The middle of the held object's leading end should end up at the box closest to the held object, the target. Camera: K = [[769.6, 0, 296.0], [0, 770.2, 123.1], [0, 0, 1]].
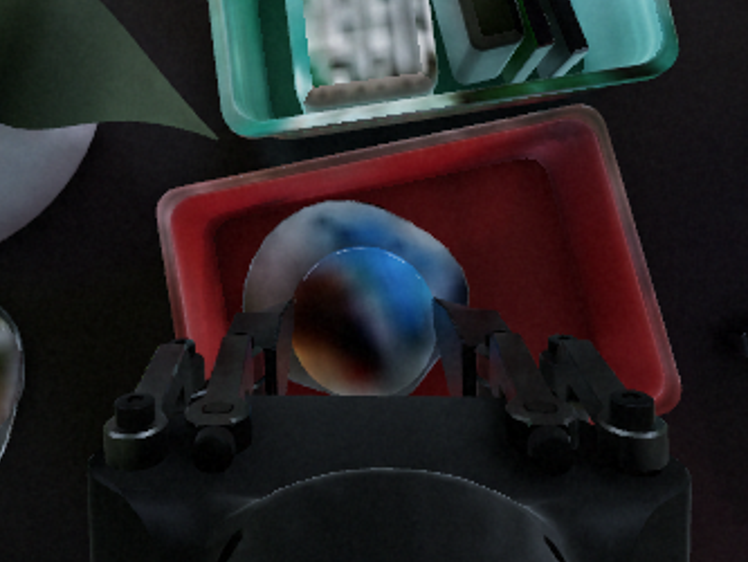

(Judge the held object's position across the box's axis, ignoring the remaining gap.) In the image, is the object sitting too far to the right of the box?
No
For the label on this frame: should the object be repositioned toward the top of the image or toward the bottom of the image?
Top
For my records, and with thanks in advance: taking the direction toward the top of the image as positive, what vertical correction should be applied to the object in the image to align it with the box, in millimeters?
+1.0 mm
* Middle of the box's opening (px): [406, 295]
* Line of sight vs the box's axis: 3.5°
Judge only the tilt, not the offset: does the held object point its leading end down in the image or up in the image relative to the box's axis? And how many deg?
Can't tell exactly from this view: probably between 27.0° up and 5.0° down. I'd look again from closer, or from another side.
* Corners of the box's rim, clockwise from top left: [164, 199], [592, 111], [674, 400], [210, 489]
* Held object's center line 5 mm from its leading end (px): [354, 298]
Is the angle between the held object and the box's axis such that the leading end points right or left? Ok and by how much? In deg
Can't tell exactly from this view: probably between 21.0° left and 12.0° right. I'd look again from closer, or from another side.
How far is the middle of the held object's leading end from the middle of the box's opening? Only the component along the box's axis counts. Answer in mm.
Unclear when looking along the axis: roughly 0 to 20 mm. A look from the side would settle it.
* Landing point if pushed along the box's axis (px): [354, 298]
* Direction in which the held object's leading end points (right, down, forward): [0.07, 0.20, 0.98]
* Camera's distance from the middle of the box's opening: 24.6 cm
